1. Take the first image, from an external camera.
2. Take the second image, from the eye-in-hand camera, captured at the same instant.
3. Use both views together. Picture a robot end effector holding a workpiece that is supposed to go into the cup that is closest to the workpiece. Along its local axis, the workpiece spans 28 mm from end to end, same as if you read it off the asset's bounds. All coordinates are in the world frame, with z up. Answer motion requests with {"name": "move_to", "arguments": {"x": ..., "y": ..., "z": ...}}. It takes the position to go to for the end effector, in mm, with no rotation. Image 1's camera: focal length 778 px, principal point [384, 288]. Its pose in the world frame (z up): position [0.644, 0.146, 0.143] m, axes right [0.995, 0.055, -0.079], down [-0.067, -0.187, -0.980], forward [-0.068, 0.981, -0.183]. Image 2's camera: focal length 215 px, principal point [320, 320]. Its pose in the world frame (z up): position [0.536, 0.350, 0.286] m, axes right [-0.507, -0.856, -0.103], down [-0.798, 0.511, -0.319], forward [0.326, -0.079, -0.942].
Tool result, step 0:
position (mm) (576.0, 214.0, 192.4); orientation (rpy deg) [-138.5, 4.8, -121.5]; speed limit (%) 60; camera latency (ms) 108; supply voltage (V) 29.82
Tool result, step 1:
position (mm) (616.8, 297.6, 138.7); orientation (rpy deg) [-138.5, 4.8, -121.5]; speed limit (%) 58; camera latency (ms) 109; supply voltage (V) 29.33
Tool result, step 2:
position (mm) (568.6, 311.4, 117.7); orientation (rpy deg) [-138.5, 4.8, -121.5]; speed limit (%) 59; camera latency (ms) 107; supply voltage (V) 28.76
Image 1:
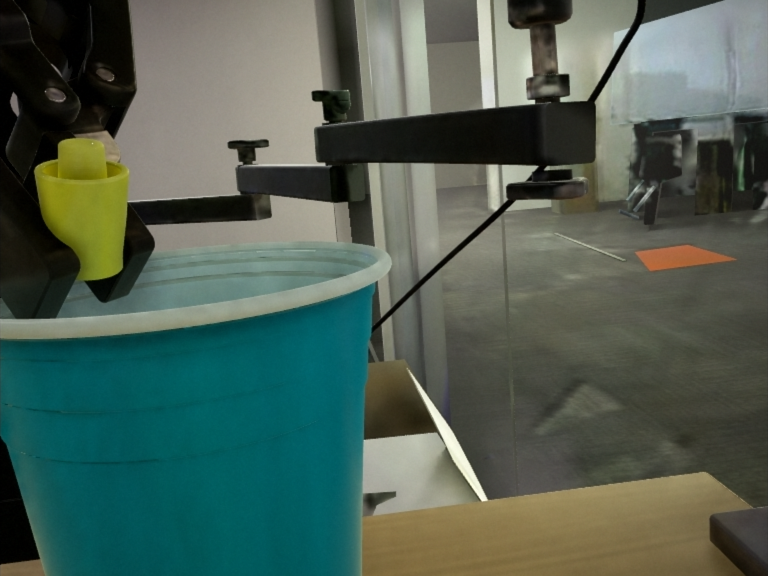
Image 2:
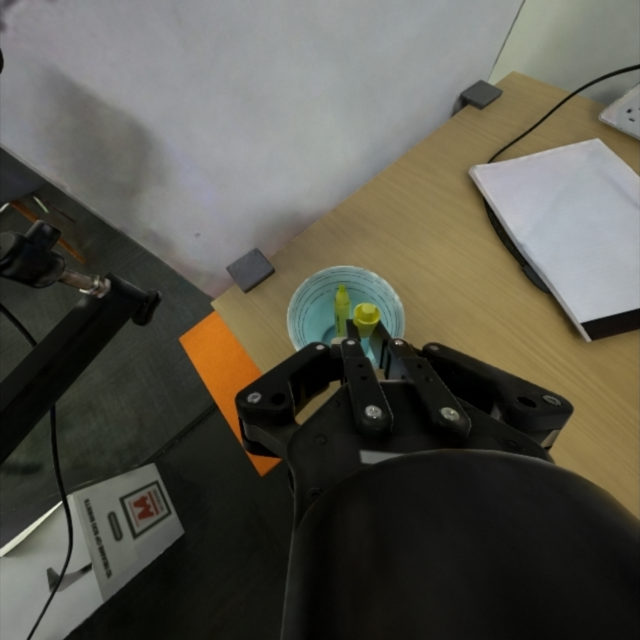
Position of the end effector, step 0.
(576.0, 214.0, 192.4)

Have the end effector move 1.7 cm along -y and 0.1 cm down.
{"name": "move_to", "arguments": {"x": 568.6, "y": 294.4, "z": 116.7}}

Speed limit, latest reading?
59%
